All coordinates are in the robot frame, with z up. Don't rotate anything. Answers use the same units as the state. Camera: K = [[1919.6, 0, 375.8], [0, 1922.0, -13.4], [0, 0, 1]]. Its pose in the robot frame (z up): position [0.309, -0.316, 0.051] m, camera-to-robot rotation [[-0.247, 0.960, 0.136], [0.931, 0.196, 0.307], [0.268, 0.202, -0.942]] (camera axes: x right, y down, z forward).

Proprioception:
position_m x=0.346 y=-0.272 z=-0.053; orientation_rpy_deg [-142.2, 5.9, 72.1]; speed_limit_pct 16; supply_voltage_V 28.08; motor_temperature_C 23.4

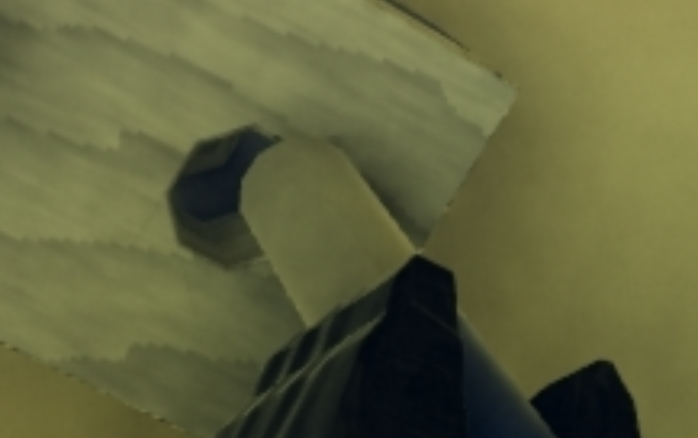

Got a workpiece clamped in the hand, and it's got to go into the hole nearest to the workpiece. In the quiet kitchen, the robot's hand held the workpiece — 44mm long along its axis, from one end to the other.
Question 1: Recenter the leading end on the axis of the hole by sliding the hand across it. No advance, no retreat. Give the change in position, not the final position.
x=0.002 y=-0.003 z=0.000
